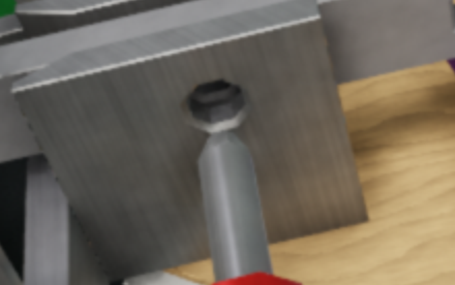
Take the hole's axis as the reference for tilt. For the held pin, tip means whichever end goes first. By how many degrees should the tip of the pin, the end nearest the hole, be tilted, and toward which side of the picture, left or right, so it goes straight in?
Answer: 1.7° to the right
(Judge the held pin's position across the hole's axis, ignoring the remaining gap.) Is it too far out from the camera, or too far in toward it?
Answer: Too far in toward the camera, 1.7 mm.
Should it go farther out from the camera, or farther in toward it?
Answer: Farther out from the camera, 1.7 mm.
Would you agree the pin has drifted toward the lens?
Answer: Yes
